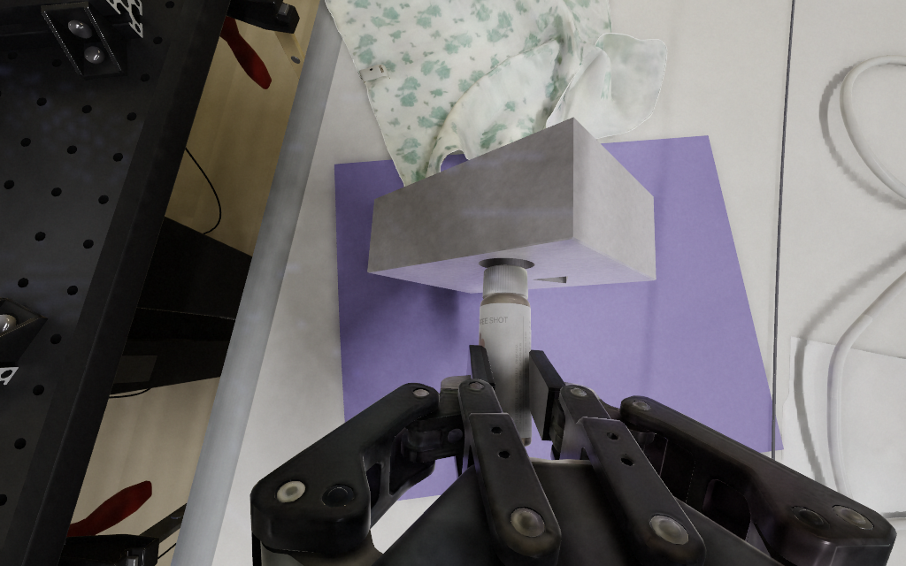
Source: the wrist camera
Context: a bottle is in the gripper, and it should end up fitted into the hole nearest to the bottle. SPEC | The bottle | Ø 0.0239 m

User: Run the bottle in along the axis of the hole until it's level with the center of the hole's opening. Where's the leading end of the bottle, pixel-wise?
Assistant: (505,265)
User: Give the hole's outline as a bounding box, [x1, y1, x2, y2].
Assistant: [478, 257, 534, 270]
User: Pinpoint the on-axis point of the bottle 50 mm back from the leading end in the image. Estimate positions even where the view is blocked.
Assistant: (504,376)
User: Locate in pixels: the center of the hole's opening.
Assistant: (506,264)
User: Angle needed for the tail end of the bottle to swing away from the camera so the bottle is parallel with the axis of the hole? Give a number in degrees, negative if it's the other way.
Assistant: +6.6
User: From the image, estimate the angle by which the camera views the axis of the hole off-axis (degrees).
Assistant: 77.6°
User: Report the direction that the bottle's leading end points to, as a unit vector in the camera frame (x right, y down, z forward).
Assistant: [0.05, -0.96, 0.28]
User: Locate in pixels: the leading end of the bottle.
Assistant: (505,271)
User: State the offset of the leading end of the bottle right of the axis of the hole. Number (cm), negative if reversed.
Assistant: -0.03
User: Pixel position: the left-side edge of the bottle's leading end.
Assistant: (483,271)
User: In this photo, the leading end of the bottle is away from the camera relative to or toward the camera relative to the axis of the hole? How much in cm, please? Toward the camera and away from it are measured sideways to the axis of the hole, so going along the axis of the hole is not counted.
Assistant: Unclear from this view: somewhere between 0.00 cm and 1.00 cm away. I'd look again from closer, or from another side.
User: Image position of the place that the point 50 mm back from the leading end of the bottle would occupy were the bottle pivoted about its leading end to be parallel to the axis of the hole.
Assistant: (501,376)
